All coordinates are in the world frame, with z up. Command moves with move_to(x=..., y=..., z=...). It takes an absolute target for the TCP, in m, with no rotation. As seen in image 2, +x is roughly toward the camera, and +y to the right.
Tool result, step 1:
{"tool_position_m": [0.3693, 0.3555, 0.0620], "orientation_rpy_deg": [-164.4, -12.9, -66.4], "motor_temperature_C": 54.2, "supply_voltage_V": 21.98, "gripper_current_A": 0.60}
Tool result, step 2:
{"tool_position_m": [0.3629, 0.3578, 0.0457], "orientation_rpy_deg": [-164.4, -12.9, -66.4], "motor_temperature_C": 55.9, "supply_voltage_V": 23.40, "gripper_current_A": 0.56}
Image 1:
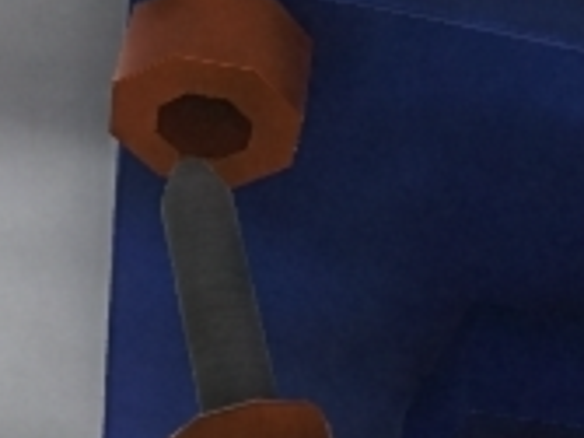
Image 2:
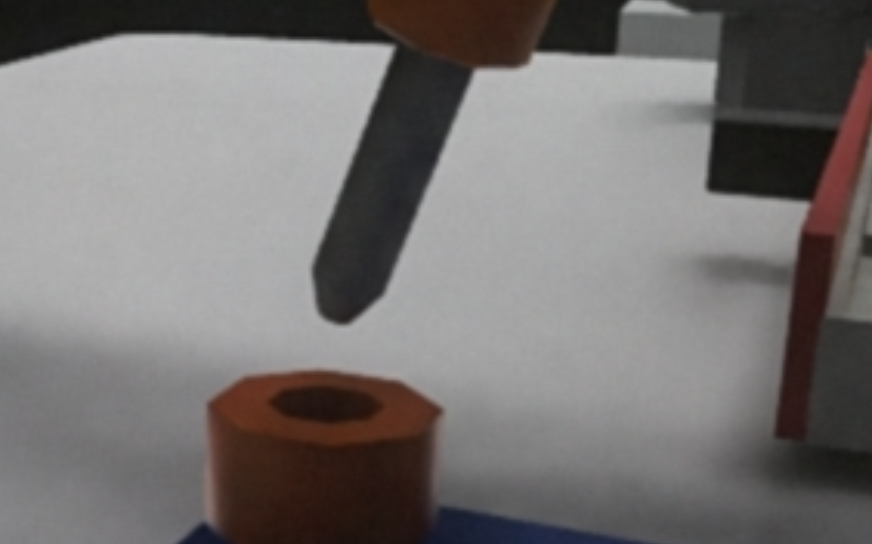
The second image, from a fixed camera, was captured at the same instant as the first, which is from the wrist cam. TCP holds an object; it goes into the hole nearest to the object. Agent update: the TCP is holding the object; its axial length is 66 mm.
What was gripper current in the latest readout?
0.56 A
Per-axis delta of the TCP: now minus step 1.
[-0.0064, 0.0023, -0.0163]
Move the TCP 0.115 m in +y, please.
move_to(x=0.3629, y=0.4728, z=0.0457)
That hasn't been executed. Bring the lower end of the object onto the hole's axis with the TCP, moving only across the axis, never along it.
move_to(x=0.3658, y=0.3576, z=0.0457)
